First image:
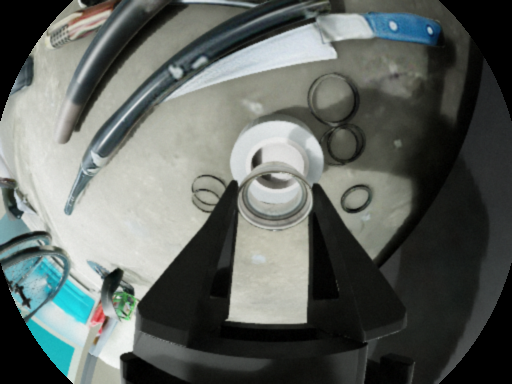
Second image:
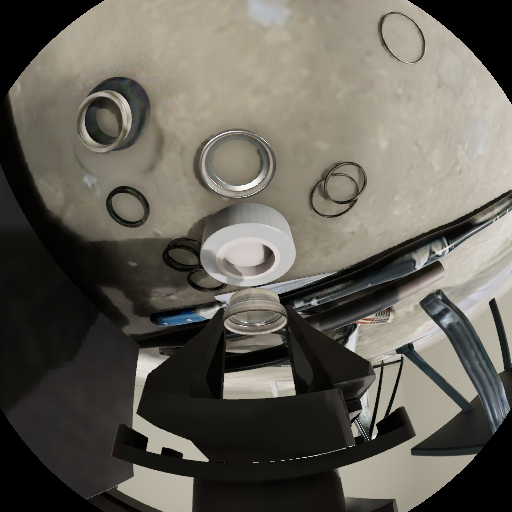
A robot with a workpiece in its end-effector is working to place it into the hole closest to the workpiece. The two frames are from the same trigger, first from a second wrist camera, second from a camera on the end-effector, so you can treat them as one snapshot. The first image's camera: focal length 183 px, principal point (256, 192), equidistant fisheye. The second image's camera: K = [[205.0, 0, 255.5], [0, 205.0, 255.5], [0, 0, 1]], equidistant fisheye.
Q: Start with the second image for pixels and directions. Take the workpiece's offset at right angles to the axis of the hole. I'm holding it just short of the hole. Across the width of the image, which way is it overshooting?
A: To the right.
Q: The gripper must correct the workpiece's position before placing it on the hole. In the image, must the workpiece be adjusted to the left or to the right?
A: To the left
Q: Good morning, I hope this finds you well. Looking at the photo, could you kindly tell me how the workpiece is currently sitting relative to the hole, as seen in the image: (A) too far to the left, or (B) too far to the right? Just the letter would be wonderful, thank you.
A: B
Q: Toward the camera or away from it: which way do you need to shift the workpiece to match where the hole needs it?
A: Toward
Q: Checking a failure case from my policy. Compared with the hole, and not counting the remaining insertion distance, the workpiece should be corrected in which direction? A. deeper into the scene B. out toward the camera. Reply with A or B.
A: B
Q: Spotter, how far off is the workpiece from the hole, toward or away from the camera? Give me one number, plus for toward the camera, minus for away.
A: -5.0 mm
